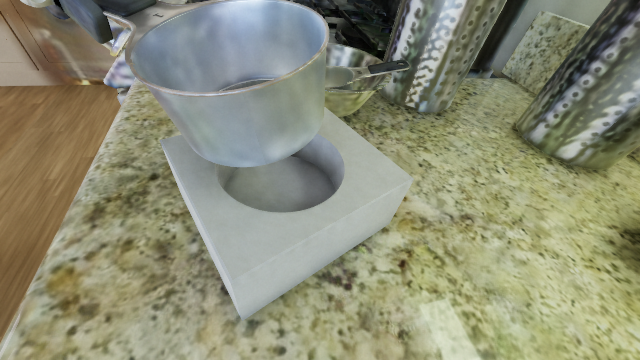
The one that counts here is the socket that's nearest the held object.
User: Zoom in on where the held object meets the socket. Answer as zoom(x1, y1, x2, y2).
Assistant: zoom(110, 0, 450, 340)
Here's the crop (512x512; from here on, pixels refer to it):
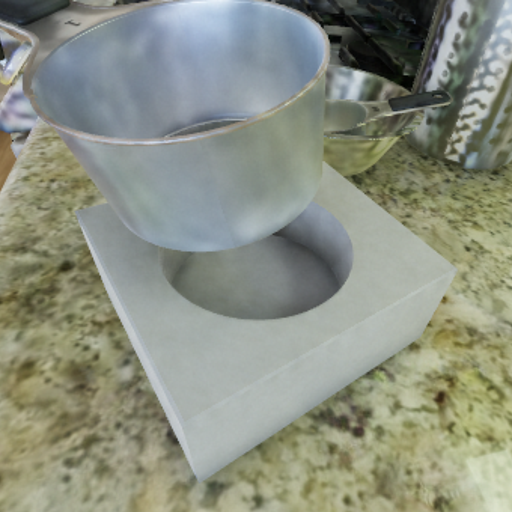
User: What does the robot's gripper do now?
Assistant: Swing the held object's rear end 10 deg right and 6 deg away from the camera, pivoting on its lower end. Shift the held object 15.3 mm right and 7.4 mm towards the camera. Then guide it straight in.
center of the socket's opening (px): x=259, y=242
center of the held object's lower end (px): x=221, y=176
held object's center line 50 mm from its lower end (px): x=180, y=39
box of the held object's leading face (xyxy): [118, 118, 321, 254]
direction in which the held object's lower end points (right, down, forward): [0.04, 0.59, 0.80]
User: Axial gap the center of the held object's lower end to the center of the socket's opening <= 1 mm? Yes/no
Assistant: no
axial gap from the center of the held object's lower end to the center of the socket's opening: 28.7 mm
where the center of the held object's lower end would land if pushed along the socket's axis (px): x=224, y=231
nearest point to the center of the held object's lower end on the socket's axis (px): x=261, y=188
